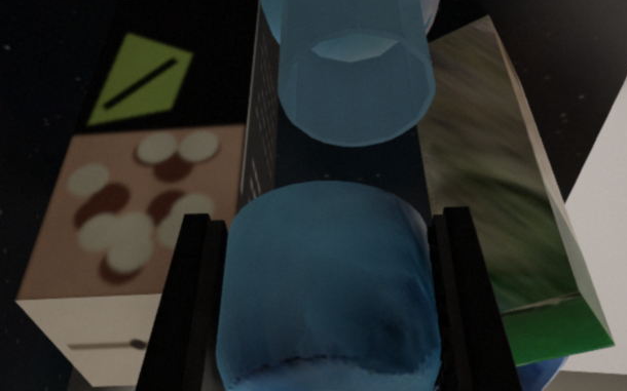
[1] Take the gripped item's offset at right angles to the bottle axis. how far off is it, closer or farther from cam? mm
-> farther, 12.7 mm
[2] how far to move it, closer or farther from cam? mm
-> closer, 12.7 mm
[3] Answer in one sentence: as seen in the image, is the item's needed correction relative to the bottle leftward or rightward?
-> Its needed correction is rightward.
